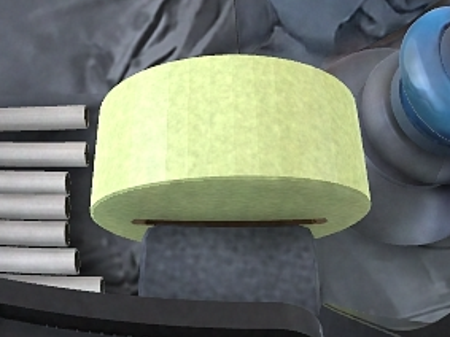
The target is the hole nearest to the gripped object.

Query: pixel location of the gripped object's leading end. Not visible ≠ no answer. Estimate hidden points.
(229, 224)

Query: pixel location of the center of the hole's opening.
(231, 223)

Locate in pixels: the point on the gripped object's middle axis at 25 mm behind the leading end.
(229, 293)

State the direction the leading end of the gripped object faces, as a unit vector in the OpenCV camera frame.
[0.00, -0.74, 0.67]

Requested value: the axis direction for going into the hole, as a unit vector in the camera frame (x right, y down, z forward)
[-0.02, -0.82, 0.58]

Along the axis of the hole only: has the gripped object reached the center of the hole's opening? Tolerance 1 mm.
Yes

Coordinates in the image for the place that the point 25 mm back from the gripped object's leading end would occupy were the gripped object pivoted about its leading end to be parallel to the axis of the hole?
(230, 294)

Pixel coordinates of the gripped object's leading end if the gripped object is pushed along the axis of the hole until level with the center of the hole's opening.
(229, 223)

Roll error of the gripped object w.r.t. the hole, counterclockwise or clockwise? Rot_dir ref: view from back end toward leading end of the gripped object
Counterclockwise

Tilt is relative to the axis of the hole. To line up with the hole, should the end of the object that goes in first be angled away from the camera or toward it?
toward

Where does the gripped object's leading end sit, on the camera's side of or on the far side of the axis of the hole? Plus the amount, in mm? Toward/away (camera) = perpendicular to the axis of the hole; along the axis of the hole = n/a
Hard to tell from this view: somewhere between 6 mm to the camera's side and 4 mm to the far side. I'd look again from closer, or from another side.
